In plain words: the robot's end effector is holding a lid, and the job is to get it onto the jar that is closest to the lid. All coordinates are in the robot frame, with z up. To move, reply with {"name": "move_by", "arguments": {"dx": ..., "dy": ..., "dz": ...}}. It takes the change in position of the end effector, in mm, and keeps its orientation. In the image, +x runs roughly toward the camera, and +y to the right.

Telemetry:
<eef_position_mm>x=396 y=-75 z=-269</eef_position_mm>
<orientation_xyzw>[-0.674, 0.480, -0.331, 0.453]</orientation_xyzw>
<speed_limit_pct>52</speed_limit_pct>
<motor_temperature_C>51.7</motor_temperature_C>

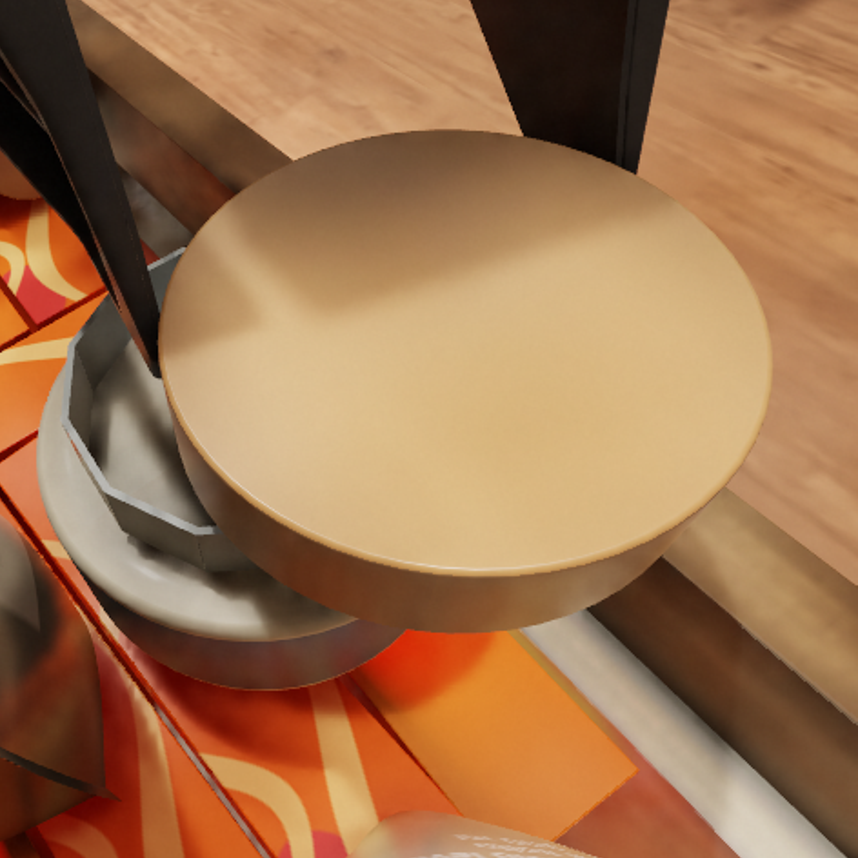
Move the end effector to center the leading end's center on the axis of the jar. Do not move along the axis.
{"name": "move_by", "arguments": {"dx": -15, "dy": -28, "dz": 0}}

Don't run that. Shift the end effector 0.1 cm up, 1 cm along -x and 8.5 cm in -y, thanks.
{"name": "move_by", "arguments": {"dx": -10, "dy": -85, "dz": 1}}
